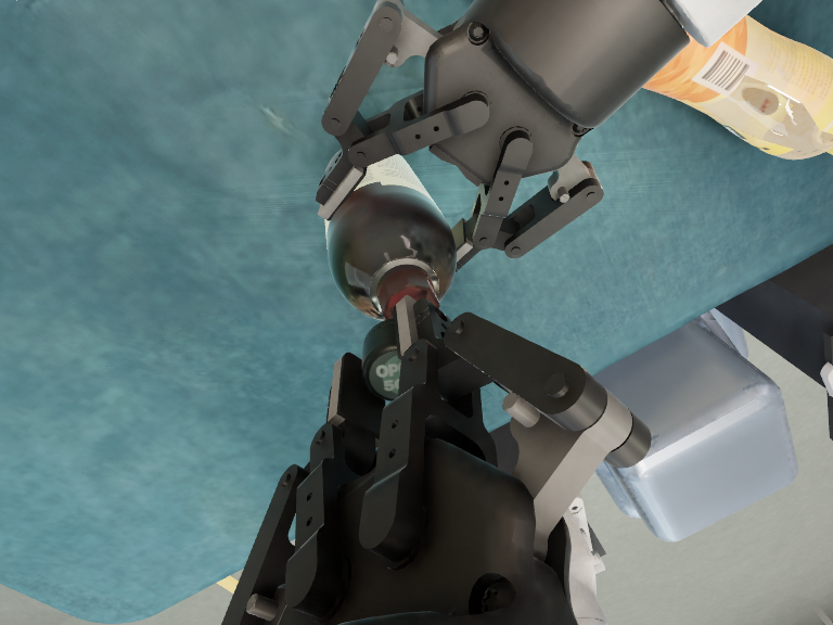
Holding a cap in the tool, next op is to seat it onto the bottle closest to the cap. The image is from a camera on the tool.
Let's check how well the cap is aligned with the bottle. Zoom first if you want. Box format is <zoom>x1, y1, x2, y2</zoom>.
<zoom>300, 220, 480, 400</zoom>
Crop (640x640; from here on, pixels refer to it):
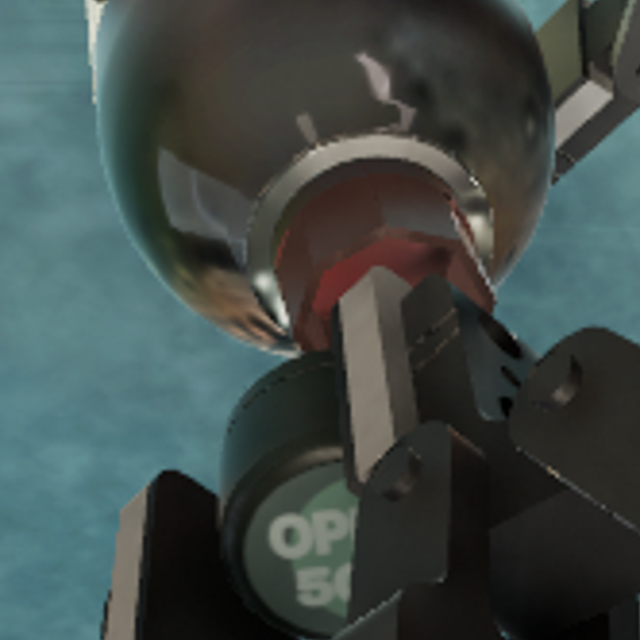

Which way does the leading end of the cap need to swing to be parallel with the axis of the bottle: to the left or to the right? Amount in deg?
left, 6 degrees

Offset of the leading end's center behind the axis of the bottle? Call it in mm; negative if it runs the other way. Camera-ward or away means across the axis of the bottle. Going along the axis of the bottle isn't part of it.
11

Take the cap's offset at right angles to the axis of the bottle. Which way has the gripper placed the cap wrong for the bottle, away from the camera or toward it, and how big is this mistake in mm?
Away from the camera, 11 mm.

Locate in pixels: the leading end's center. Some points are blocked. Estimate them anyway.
[347, 452]

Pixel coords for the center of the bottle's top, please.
[394, 318]

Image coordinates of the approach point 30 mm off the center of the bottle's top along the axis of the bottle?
[444, 463]

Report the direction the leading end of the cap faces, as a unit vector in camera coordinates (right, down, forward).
[-0.08, -0.51, 0.86]

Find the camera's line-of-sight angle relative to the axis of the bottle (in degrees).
32 degrees

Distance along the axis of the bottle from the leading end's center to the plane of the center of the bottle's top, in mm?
8 mm

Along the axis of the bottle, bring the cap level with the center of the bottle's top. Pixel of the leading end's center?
[337, 415]

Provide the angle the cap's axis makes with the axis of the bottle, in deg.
6 degrees
